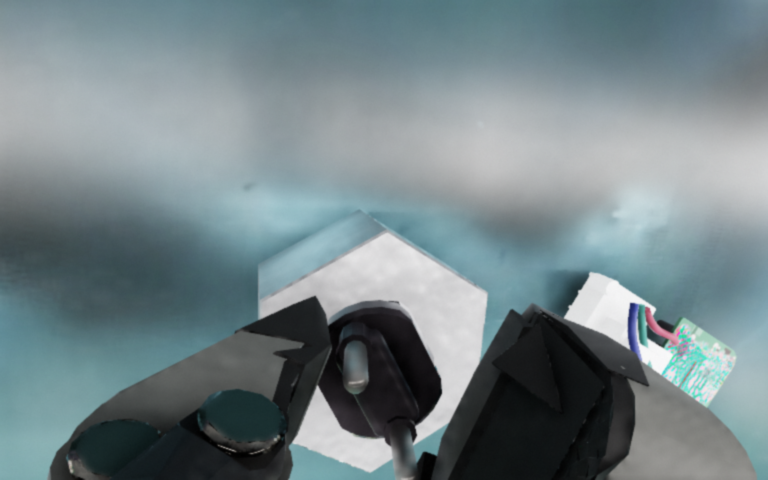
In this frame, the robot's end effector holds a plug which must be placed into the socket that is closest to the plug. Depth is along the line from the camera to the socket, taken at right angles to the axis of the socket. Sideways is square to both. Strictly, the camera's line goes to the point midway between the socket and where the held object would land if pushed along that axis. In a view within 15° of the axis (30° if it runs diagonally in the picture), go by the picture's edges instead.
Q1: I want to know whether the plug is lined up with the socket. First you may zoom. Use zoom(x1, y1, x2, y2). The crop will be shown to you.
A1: zoom(230, 150, 560, 480)
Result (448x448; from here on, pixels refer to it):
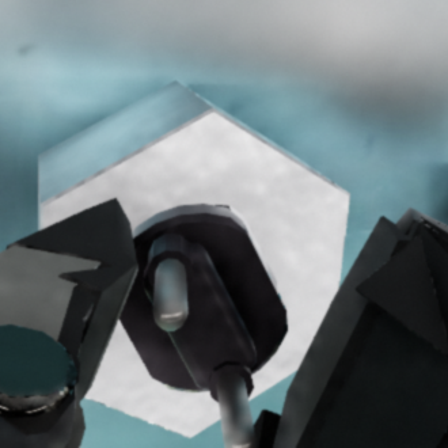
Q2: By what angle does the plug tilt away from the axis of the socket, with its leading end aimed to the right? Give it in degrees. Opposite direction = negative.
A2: 9
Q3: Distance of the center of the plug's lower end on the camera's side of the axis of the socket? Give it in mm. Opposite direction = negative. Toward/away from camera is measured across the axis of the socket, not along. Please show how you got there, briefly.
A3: Leading end at (197, 288), socket at (201, 284)
Gap along the axis ≈ 20.0 mm
Pushed straight in, it lands at (171, 238)
Its miss has a component of 54.9 px nearer to the camera
Scale that way ≈ 4.53 px/mm
Offset = 54.9 / 4.53 = 12.1 mm
Answer: 12.1
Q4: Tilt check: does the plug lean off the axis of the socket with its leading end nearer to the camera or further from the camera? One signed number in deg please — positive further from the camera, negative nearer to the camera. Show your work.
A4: Leading end at (197, 288)
20 mm back along its center line: (203, 352)
If it were straight, that would be at (236, 361)
The difference has a component of 21.4 px nearer to the camera
At about 6.39 px/mm, that's 21.4 / 6.39 = 3.3 mm
Its back end leans asin(3.3 / 20) = 9° that way, so its leading end points further from the camera
Answer: 9
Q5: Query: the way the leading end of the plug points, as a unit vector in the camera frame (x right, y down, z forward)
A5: [-0.06, -0.15, 0.99]
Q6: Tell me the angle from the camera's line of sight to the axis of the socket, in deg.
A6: 32 degrees
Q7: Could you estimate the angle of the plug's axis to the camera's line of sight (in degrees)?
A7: 24 degrees
